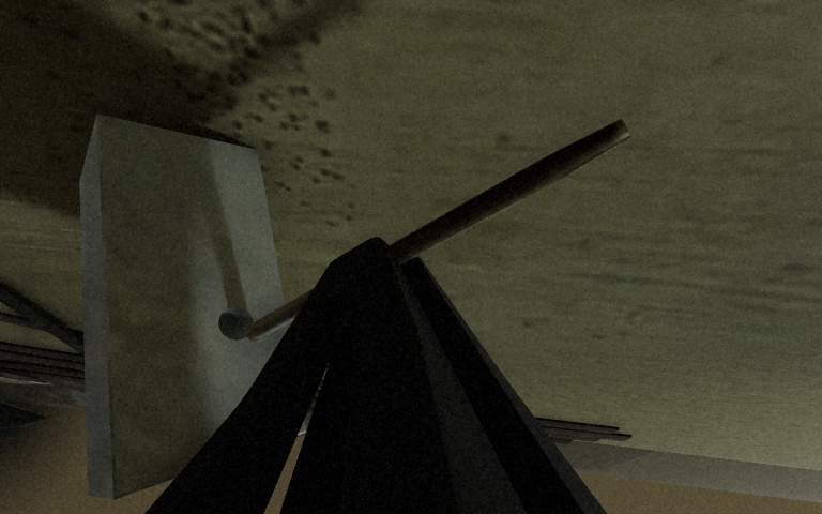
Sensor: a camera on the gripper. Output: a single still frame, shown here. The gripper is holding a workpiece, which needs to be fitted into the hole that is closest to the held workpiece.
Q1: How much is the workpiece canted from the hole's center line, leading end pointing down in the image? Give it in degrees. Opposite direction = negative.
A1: 9

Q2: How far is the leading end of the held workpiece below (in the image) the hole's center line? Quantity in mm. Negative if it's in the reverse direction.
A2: 2.8

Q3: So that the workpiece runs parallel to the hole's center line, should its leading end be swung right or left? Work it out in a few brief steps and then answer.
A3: Leading end at [251, 333]
50 mm back along its center line: [400, 251]
If it were straight, that would be at [365, 266]
The difference has a component of 41.6 px right
At about 4.35 px/mm, that's 41.6 / 4.35 = 9.6 mm
Its back end leans asin(9.6 / 50) = 11° that way, so its leading end points left
=> right

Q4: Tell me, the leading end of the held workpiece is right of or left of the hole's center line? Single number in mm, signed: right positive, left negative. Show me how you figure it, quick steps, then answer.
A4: Leading end at [251, 333], hole at [236, 323]
Gap along the axis ≈ 3.1 mm
Pushed straight in, it lands at [247, 336]
Its miss has a component of 13.2 px right
Scale that way ≈ 3.8 px/mm
Offset = 13.2 / 3.8 = 3.5 mm
=> 3.5

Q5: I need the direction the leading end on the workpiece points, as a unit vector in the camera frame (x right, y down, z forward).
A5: [-0.80, 0.43, 0.43]

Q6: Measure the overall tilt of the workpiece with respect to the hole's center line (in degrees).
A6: 14 deg
